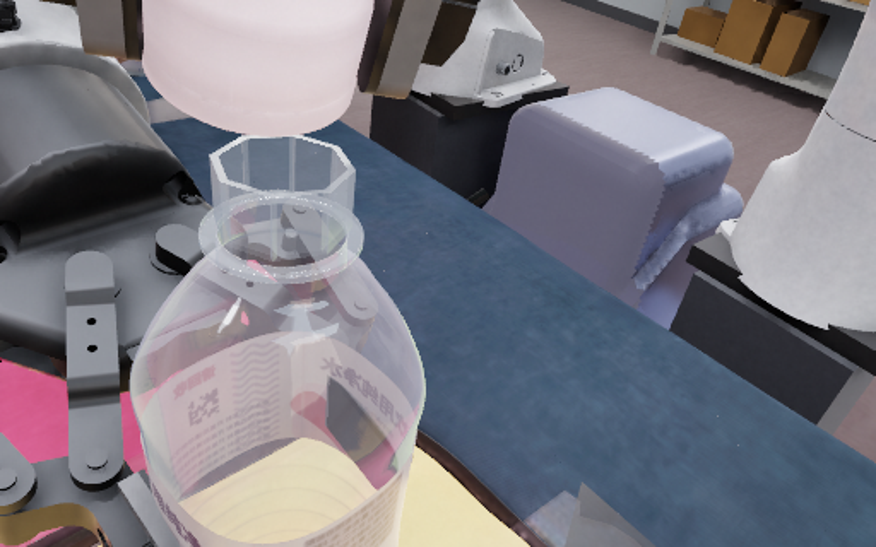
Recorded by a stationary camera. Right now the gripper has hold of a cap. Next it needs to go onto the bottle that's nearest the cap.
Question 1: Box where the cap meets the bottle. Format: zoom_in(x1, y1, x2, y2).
zoom_in(50, 0, 400, 350)
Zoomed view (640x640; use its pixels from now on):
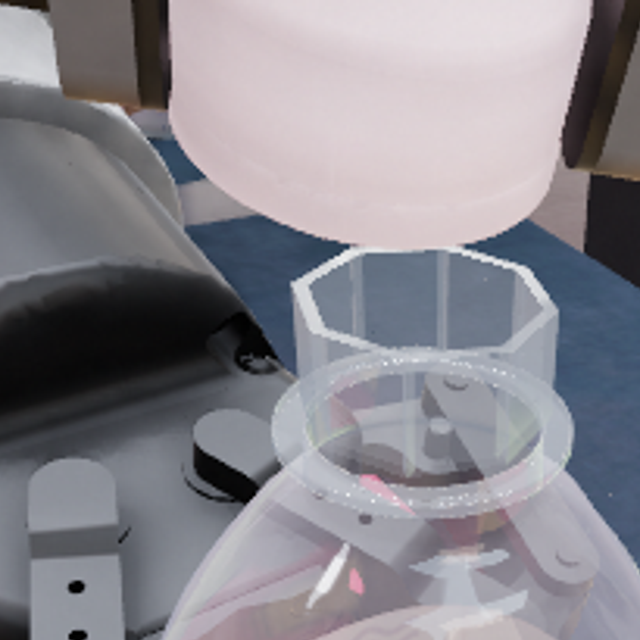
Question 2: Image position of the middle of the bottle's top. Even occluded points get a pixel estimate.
[427, 296]
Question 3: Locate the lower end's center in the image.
[370, 126]
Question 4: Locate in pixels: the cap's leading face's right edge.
[552, 155]
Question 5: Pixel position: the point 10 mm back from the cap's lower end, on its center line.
[382, 20]
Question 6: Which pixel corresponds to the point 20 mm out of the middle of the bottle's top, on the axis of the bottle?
[425, 100]
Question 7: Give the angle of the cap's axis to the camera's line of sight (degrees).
55°
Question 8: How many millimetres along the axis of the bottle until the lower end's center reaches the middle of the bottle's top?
19.9 mm
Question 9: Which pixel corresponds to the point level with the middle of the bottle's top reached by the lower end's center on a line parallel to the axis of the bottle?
[377, 330]
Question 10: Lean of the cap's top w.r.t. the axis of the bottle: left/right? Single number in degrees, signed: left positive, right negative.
-7
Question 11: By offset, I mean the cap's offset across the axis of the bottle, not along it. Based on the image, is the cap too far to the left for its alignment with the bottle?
Yes
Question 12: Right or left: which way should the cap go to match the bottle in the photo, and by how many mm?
Right, 4.8 mm
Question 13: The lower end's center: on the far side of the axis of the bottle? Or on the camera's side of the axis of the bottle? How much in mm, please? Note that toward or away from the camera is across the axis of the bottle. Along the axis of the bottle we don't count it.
camera's side, 7.4 mm
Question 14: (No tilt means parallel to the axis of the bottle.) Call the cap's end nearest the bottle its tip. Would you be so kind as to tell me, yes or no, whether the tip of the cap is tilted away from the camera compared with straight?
Yes
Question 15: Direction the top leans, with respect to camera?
Toward the camera.
